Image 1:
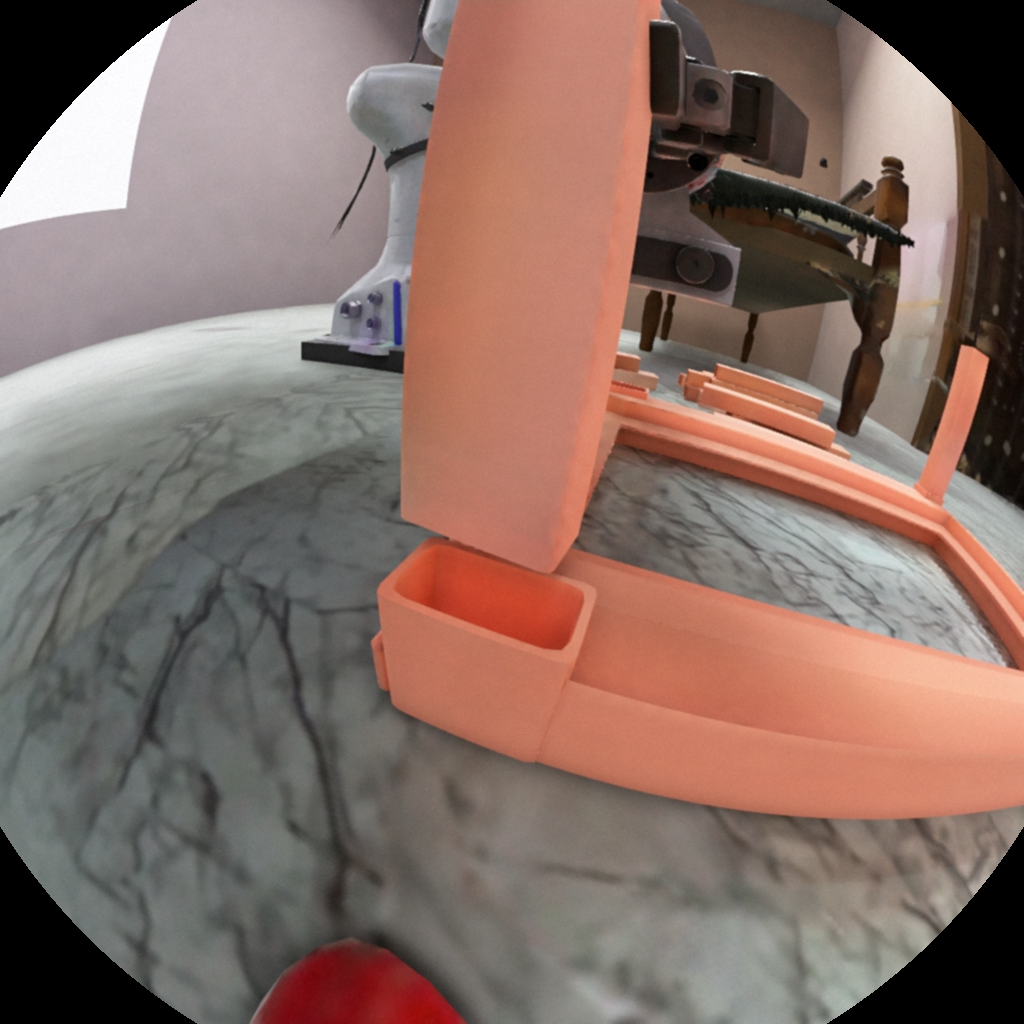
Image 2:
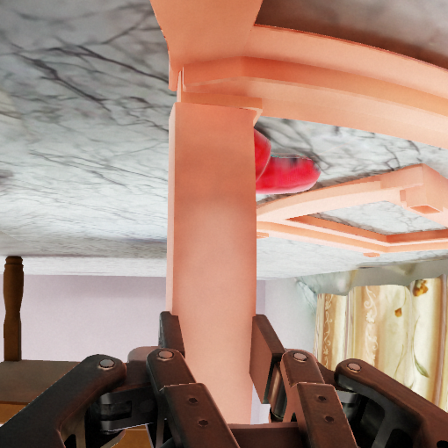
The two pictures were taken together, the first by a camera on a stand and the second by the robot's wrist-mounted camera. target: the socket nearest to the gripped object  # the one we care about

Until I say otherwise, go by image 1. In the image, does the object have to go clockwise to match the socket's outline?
No.

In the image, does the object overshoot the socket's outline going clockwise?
Yes.

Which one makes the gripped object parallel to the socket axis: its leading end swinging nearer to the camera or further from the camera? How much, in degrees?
0.8 degrees further

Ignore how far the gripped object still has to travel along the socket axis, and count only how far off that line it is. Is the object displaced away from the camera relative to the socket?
Yes

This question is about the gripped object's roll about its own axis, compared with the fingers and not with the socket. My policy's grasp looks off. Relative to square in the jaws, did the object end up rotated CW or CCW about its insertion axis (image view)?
CW

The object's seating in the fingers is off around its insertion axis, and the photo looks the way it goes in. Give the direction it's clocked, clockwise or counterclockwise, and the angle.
clockwise, 3.3°
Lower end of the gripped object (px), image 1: (490, 524)
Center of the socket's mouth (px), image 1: (490, 591)
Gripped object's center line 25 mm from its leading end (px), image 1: (503, 414)
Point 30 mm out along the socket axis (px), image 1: (507, 450)
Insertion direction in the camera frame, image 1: [-0.12, 0.86, 0.49]
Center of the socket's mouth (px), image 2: (218, 115)
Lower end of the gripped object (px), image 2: (210, 115)
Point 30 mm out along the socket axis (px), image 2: (219, 171)
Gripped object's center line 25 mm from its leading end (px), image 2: (210, 164)
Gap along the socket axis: 7 mm
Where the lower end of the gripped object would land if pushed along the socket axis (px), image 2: (209, 102)
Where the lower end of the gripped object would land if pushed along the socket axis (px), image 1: (487, 548)

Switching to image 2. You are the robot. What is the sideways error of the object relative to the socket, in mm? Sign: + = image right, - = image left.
-4 mm

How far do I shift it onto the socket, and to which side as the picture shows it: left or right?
4 mm to the right
